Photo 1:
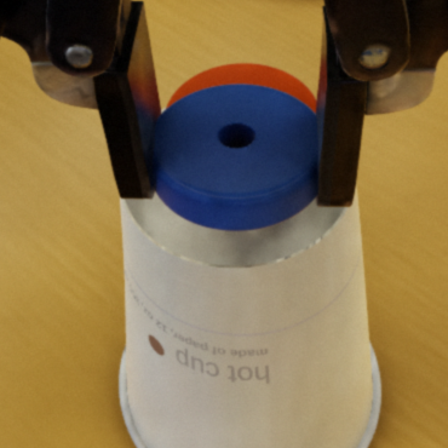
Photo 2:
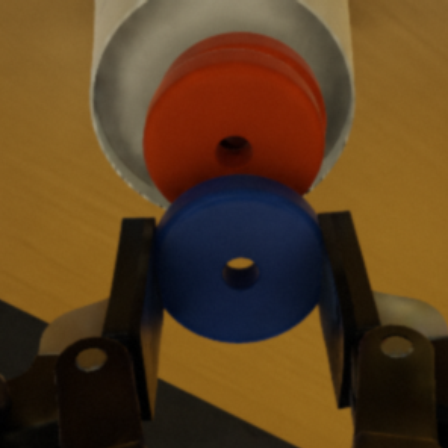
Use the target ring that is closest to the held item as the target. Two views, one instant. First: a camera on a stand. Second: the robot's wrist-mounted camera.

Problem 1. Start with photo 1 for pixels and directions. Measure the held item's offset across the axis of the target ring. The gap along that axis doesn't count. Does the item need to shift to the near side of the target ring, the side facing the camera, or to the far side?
far

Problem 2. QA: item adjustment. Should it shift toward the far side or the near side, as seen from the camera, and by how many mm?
Far side, 21.4 mm

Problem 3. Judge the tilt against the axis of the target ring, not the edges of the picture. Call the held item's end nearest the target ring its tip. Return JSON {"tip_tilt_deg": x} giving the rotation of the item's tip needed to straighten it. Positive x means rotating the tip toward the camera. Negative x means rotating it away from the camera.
{"tip_tilt_deg": -6}

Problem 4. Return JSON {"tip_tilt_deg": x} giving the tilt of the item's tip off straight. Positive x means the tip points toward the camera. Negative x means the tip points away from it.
{"tip_tilt_deg": 6}

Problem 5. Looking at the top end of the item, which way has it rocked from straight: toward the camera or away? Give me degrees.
Away from the camera, 6°

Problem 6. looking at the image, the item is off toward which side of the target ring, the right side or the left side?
the left side
